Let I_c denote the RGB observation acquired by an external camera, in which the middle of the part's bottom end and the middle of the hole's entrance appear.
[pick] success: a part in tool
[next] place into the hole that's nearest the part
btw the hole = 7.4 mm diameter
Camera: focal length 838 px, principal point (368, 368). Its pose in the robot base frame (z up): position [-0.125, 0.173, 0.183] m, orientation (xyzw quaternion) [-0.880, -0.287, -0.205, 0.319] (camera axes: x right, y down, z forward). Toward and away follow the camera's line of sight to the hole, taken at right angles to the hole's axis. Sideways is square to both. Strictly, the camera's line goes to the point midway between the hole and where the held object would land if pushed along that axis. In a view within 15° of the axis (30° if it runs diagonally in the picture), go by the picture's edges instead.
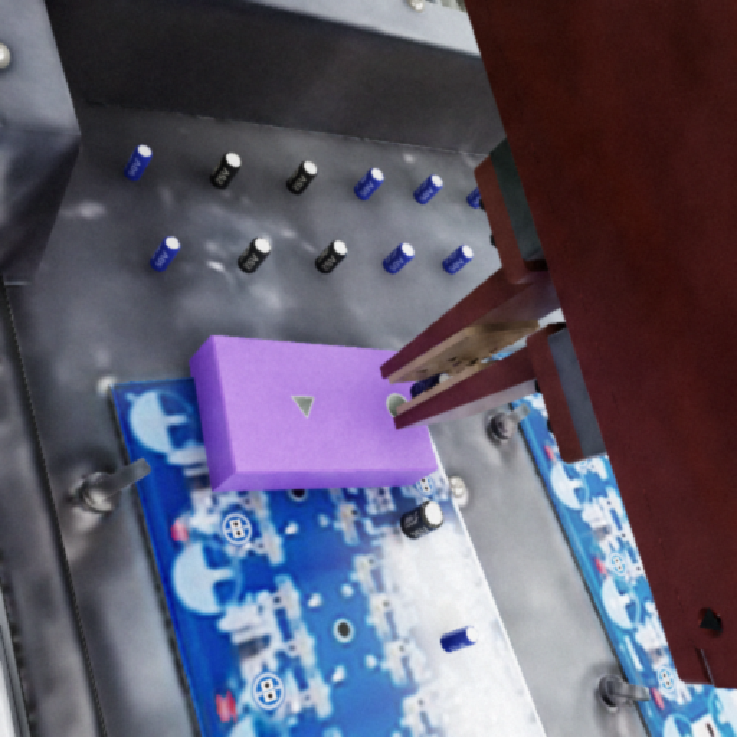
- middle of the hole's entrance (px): (398, 407)
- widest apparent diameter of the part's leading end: 23 px
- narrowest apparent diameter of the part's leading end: 15 px
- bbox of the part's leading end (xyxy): [408, 383, 425, 405]
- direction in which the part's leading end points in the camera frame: [-0.65, 0.32, 0.69]
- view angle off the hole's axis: 45°
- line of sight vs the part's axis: 49°
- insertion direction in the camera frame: [-0.54, 0.44, 0.71]
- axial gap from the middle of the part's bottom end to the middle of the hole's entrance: 8.7 mm
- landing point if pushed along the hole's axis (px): (399, 407)

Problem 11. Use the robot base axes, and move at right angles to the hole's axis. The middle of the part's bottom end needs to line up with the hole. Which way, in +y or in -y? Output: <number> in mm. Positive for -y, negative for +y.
-0.1

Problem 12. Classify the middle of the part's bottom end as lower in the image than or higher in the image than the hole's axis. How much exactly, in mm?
lower, 0.1 mm

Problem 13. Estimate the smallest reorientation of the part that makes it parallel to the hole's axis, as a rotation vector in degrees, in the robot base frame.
[-1, -9, 0]

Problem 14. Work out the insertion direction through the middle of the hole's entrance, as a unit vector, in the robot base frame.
[0.00, 0.00, -1.00]

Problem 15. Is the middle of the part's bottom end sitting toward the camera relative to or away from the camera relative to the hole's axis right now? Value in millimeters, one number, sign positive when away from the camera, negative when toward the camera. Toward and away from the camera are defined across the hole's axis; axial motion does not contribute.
-0.1

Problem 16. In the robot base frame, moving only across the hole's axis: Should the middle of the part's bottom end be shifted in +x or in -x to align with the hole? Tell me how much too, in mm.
-x, 0.1 mm

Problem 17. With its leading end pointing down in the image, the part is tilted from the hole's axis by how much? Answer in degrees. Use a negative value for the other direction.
-9

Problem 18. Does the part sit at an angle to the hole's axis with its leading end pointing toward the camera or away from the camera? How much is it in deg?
toward, 2°
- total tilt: 9°
